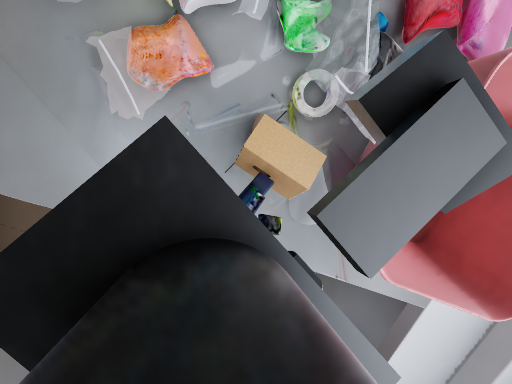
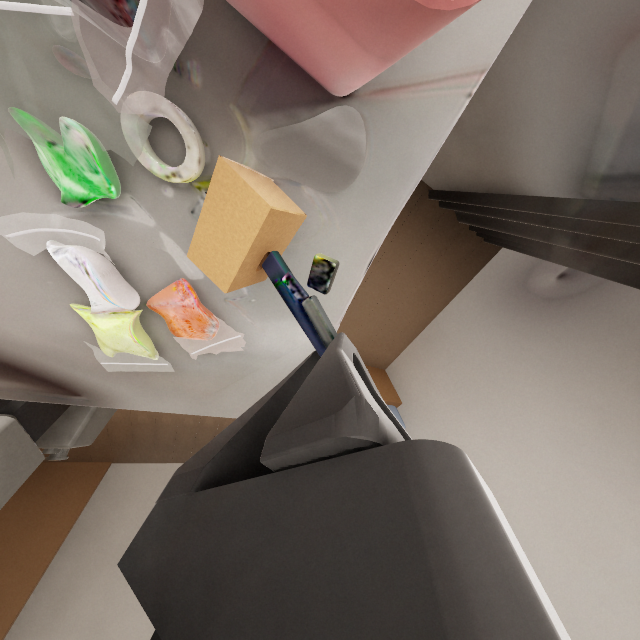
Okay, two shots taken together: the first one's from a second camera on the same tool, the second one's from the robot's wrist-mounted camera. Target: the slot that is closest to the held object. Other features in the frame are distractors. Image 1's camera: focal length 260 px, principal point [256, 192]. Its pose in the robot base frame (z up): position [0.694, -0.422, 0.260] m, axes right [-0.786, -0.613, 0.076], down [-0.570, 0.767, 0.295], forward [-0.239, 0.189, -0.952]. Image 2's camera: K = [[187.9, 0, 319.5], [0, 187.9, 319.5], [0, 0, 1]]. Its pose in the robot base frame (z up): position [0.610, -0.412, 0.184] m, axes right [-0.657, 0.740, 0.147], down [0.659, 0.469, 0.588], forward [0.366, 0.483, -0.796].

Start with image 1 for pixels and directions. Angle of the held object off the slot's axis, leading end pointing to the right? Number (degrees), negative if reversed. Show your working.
Leading end at [267, 177]
20 mm back along its center line: [251, 195]
If it were straight, that would be at [254, 199]
The difference has a component of 4.4 px to the left
At about 1.37 px/mm, that's 4.4 / 1.37 = 3.2 mm
Its back end leans asin(3.2 / 20) = 9° that way, so its leading end points to the right
So: 9
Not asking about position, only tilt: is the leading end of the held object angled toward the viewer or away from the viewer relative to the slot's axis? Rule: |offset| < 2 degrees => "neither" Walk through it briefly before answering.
If it were straight, the held object would be seen about 68° from end-on
It's seen about 58° from end-on
Its back end leans 68 - 58 = 10° toward the viewer, so its leading end points away from the viewer
So: away
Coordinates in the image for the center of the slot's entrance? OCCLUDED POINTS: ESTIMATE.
[261, 171]
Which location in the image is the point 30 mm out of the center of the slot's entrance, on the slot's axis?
[241, 204]
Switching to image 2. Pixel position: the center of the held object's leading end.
[268, 257]
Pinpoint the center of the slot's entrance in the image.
[263, 261]
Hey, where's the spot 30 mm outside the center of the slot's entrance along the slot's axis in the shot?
[298, 295]
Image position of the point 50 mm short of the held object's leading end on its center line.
[314, 329]
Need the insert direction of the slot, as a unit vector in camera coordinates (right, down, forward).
[-0.71, -0.70, -0.02]
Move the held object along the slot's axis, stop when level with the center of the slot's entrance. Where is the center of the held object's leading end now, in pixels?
[265, 254]
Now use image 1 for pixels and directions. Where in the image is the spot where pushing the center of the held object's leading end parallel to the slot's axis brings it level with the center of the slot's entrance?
[268, 175]
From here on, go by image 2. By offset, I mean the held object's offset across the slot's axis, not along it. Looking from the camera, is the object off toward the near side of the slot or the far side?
Near side
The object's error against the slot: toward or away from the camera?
Toward
